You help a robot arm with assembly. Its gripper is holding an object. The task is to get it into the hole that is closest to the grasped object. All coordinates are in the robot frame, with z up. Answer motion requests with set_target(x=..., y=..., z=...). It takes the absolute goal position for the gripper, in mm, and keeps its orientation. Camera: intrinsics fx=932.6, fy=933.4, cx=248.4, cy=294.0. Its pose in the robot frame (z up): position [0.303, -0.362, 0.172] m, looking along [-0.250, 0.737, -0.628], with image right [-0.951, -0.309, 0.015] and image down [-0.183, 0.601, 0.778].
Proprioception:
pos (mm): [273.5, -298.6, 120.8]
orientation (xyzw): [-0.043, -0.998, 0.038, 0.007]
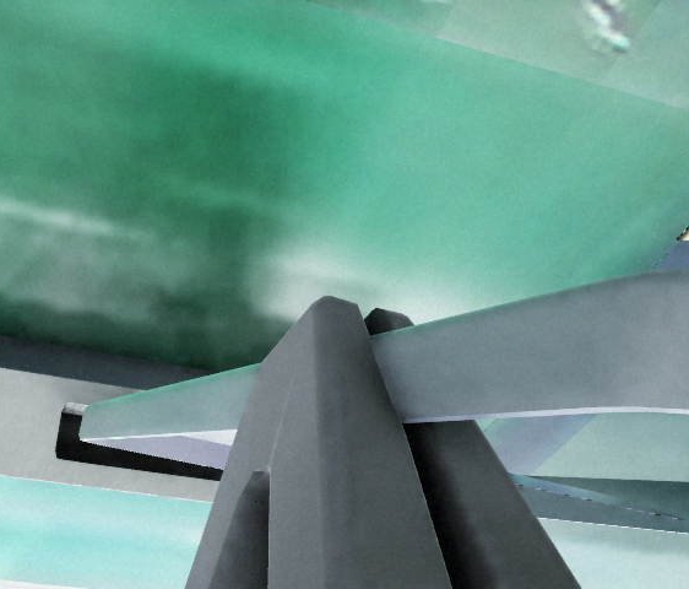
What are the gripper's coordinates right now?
[273.5, -298.6, 120.8]
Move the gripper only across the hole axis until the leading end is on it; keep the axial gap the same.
set_target(x=273.4, y=-298.7, z=120.7)
